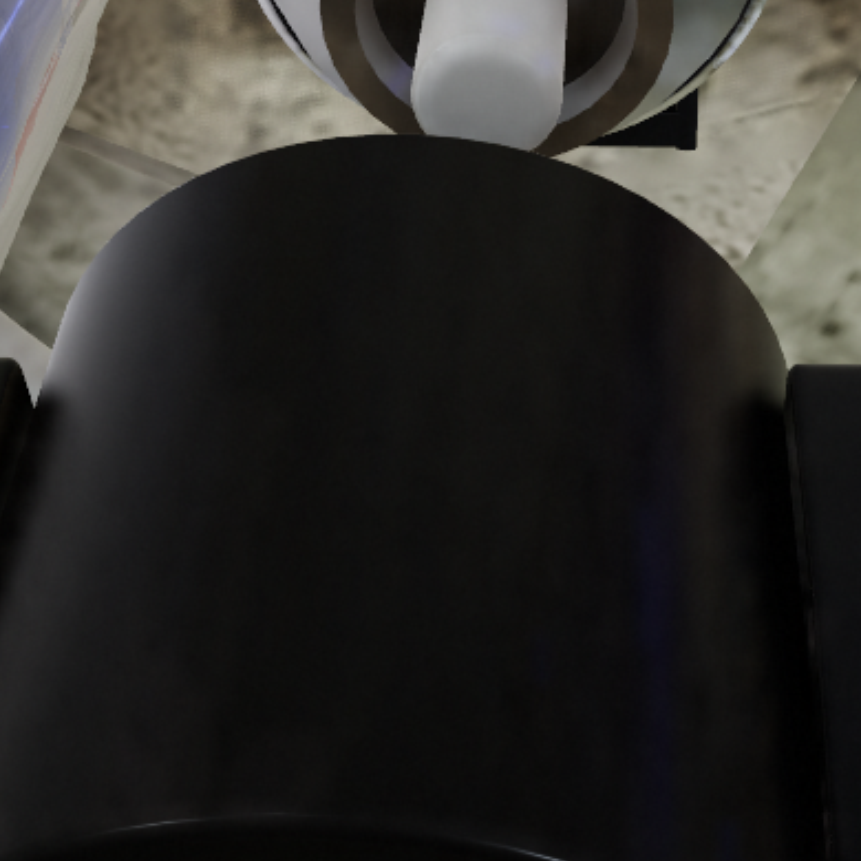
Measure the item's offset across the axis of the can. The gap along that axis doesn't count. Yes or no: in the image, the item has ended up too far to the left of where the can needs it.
Yes
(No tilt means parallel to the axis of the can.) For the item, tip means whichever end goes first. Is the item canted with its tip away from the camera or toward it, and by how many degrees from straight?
Tip toward the camera, 5°
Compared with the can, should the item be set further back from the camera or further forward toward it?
Further forward
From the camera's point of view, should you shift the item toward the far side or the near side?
The near side
